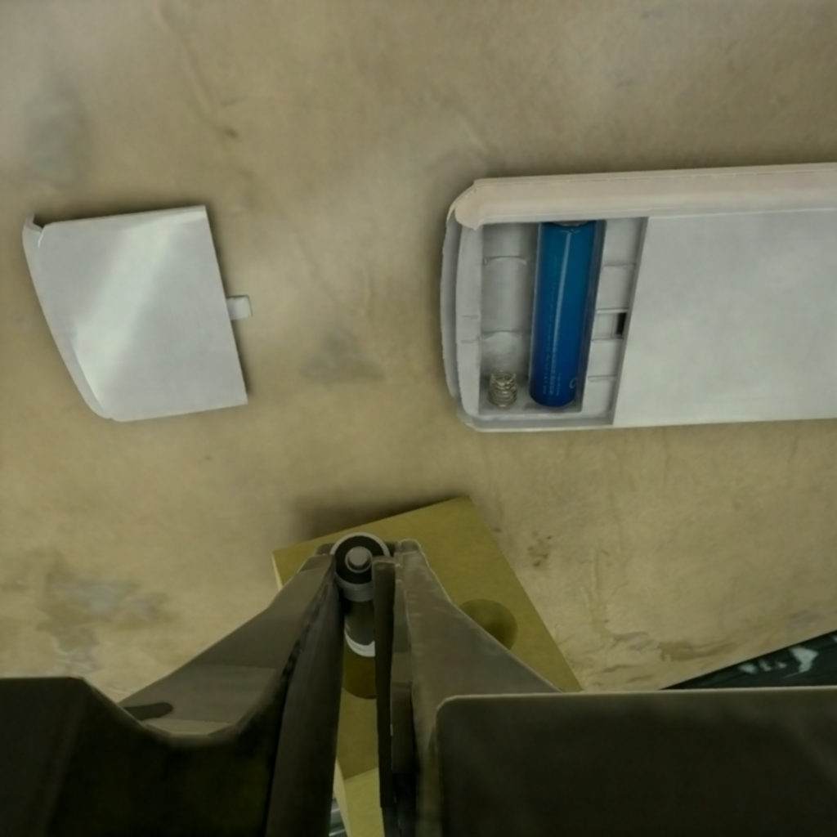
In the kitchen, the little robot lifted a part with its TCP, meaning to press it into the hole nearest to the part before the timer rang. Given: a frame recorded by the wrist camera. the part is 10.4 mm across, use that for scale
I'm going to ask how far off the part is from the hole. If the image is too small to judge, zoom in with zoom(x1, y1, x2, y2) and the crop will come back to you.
zoom(230, 480, 500, 750)
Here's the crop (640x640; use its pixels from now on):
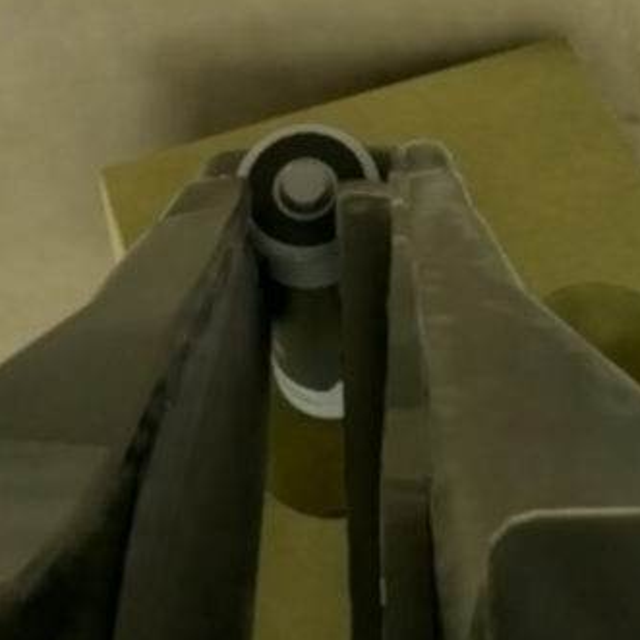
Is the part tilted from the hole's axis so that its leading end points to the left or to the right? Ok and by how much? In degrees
1° right
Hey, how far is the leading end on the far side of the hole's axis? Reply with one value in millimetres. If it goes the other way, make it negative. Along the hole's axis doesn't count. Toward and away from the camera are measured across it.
5
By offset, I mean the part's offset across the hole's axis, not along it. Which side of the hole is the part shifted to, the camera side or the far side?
The far side, 5 mm.
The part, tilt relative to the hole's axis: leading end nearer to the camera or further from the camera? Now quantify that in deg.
17° further
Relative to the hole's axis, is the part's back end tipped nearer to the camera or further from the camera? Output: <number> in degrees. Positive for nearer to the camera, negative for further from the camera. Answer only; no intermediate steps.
17
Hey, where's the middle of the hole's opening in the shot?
(336, 439)
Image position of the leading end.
(333, 361)
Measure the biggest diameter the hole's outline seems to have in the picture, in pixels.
173
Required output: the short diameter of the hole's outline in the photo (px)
153
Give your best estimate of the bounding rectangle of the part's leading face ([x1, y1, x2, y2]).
[275, 305, 390, 419]
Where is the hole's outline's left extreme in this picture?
(249, 447)
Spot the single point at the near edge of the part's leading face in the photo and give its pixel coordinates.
(337, 419)
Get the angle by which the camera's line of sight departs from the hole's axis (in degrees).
32
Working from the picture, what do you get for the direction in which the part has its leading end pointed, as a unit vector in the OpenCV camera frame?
[-0.01, 0.52, 0.85]
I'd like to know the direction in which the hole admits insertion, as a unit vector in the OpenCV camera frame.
[0.00, 0.75, 0.66]
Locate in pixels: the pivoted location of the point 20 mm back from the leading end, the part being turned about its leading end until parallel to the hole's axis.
(323, 224)
